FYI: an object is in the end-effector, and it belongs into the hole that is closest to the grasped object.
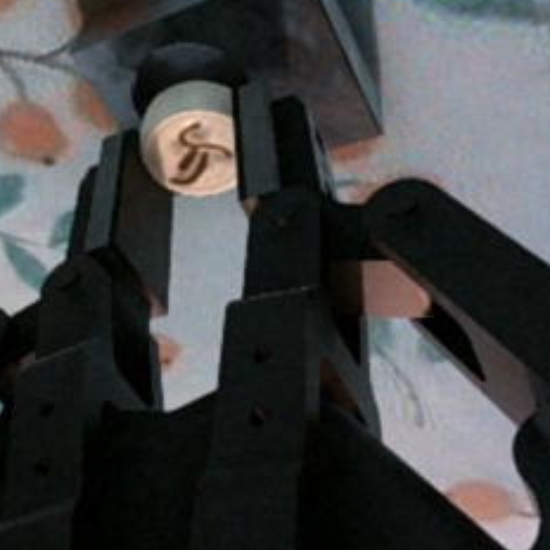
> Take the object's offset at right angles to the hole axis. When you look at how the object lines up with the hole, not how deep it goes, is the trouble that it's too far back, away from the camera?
Yes

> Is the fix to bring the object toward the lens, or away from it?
Toward the lens, 4.1 mm.

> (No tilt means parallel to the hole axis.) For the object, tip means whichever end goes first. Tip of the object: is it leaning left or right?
Left.

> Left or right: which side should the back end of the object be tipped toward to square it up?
Left

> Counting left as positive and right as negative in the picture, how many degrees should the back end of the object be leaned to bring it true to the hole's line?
8°

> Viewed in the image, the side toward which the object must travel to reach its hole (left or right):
Left
